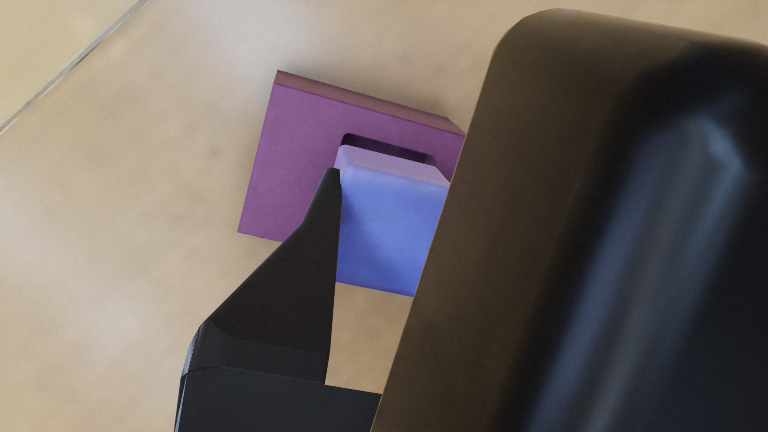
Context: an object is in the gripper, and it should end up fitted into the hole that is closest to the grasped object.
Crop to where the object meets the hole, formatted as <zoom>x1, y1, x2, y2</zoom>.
<zoom>220, 40, 490, 310</zoom>
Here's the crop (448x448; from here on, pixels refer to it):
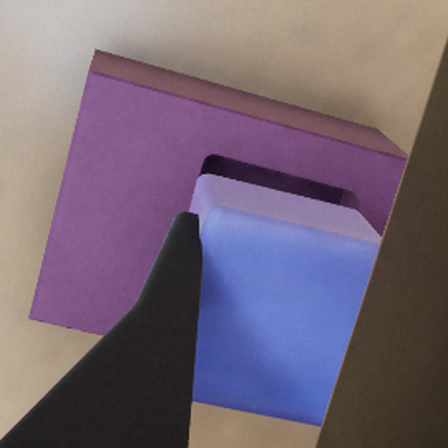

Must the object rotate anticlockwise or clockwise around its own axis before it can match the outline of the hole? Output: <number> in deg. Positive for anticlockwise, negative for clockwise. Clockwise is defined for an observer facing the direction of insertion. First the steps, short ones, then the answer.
Across its leading end, its midline runs from (176, 255) to (336, 291)
Matched to the hole, that would run from (177, 253) to (336, 293)
So it's rolled about 1° anticlockwise
Final answer: -1

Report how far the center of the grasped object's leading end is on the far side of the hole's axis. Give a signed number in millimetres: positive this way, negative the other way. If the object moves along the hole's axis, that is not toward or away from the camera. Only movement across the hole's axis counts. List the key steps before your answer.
Leading end at (258, 273), hole at (261, 254)
Gap along the axis ≈ 27.2 mm
Pushed straight in, it lands at (242, 230)
Its miss has a component of 28.5 px nearer to the camera
Scale that way ≈ 4.89 px/mm
Offset = 28.5 / 4.89 = 5.8 mm
Final answer: -5.8

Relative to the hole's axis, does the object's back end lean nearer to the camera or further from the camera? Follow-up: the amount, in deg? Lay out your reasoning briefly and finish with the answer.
If it were straight, the object would be seen about 19° from end-on
It's seen about 18° from end-on
Its back end leans 19 - 18 = 1° nearer to the camera, so its leading end points further from the camera
Final answer: Nearer, 1°

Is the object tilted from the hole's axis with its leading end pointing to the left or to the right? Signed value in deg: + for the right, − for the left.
-1

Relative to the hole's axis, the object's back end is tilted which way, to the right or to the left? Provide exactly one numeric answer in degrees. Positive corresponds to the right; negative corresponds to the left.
1
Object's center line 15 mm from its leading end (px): (268, 301)
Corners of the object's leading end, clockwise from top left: (198, 169), (361, 209), (312, 370), (155, 337)
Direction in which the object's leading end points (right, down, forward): [-0.13, -0.30, 0.94]
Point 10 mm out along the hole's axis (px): (267, 269)
